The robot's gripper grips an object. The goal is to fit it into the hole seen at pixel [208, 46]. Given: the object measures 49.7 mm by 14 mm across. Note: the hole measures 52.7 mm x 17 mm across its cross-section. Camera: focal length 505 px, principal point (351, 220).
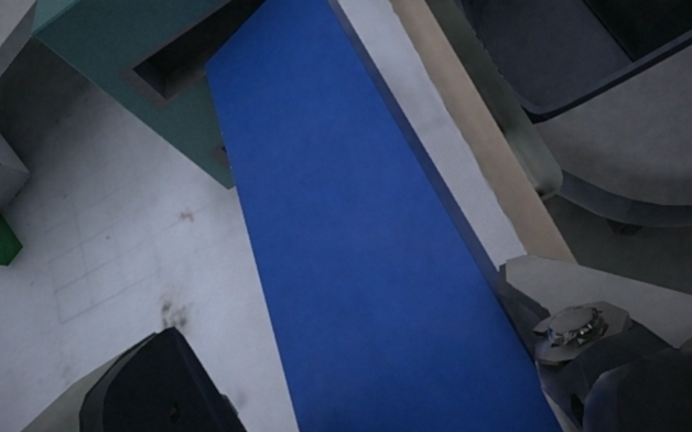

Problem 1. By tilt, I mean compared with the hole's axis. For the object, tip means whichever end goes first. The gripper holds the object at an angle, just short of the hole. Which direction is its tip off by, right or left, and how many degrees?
Left, 3.0 degrees
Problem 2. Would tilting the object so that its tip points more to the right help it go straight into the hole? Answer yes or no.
yes
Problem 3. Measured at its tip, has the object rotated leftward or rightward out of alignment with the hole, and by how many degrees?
Leftward, 3.0°
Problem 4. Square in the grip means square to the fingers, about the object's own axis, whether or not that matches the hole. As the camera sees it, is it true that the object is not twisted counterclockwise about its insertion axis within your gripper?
No
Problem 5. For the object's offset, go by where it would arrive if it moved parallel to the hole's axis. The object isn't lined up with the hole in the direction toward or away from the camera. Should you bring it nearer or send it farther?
Farther
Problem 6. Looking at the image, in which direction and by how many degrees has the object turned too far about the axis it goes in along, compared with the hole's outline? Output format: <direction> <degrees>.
counterclockwise 11.4
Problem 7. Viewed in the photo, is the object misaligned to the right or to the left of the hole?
Right
